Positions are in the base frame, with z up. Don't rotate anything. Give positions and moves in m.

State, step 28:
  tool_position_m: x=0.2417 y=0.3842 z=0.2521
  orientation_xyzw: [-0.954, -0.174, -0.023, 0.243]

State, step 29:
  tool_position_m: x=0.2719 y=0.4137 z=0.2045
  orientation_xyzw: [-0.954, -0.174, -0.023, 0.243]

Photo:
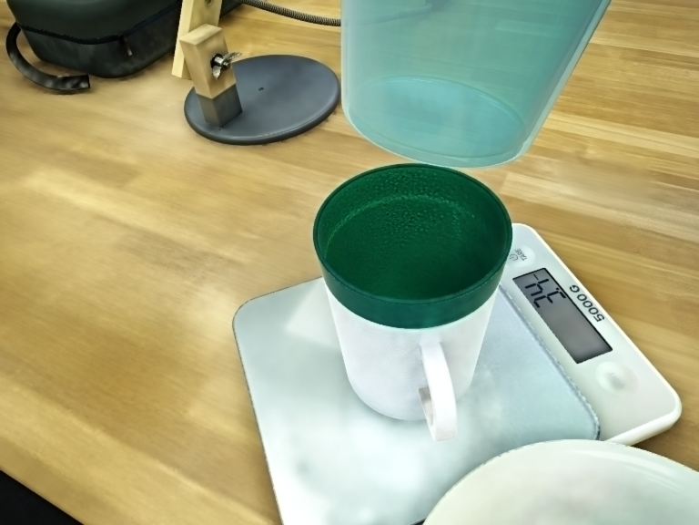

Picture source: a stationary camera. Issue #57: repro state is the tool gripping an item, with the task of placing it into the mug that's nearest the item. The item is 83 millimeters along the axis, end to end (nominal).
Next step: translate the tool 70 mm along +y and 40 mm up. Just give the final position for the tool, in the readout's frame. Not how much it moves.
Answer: x=0.2719 y=0.4837 z=0.2445

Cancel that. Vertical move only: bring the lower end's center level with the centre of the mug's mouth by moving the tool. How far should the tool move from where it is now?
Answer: x=0.0000 y=0.0000 z=-0.0521
